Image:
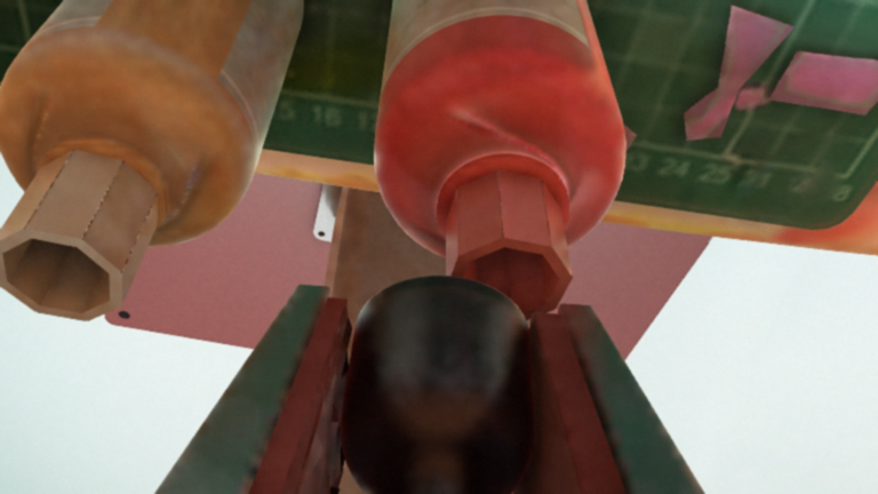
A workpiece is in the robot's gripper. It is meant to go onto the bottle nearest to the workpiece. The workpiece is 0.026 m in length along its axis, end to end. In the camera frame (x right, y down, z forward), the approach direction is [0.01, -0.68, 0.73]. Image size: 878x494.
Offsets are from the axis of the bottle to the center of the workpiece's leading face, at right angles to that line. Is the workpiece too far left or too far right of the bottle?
left
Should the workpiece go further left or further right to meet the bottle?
right
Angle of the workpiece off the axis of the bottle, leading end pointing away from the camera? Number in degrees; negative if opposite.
0.8
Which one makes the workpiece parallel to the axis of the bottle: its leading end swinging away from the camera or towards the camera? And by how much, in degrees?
towards, 0.8 deg
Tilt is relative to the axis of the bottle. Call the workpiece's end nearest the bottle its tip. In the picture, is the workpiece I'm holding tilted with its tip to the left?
No
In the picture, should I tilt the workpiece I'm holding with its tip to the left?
Yes
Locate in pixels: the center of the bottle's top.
(508, 283)
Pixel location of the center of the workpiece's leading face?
(441, 335)
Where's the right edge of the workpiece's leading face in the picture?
(529, 333)
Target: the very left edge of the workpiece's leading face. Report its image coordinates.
(355, 336)
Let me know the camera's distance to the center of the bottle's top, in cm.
8.7 cm
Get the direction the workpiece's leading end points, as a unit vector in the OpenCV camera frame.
[0.04, -0.67, 0.74]
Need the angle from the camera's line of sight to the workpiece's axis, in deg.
49.3 deg
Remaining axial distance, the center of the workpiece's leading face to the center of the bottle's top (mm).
7.8 mm
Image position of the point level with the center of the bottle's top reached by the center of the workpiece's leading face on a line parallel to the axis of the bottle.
(442, 283)
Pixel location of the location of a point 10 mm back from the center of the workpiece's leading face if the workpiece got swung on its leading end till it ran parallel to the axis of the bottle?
(441, 412)
